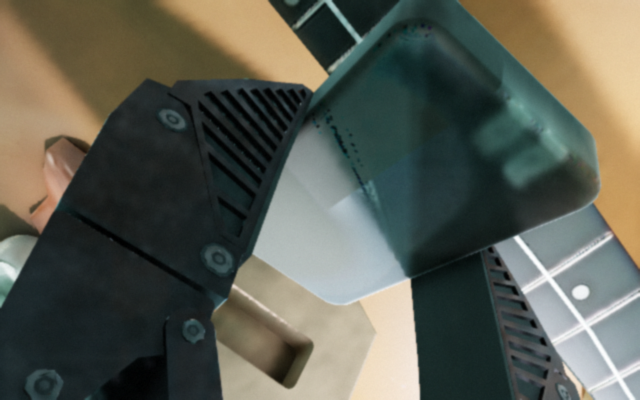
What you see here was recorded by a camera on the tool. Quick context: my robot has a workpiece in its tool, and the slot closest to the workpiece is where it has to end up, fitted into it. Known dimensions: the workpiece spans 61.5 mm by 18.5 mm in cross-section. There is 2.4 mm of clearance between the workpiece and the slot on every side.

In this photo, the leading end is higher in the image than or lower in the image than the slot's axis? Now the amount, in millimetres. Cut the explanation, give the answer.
higher, 19.2 mm

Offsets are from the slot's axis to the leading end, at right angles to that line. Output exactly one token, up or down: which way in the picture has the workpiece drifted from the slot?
up

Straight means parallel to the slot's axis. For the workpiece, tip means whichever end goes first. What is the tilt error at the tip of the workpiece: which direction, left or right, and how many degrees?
Left, 7°

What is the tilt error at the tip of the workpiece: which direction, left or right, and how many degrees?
Left, 7°

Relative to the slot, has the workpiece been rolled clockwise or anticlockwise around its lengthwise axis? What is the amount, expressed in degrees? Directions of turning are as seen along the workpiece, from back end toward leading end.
anticlockwise, 7°

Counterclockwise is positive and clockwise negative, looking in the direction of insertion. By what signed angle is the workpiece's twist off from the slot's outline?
+7°

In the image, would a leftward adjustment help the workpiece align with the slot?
Yes

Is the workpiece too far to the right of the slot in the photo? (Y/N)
Y
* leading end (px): [281, 250]
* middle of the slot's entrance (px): [241, 322]
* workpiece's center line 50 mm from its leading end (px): [363, 195]
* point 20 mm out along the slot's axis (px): [257, 310]
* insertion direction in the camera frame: [-0.44, 0.44, 0.78]
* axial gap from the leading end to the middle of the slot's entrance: 35.9 mm
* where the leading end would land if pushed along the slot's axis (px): [250, 279]
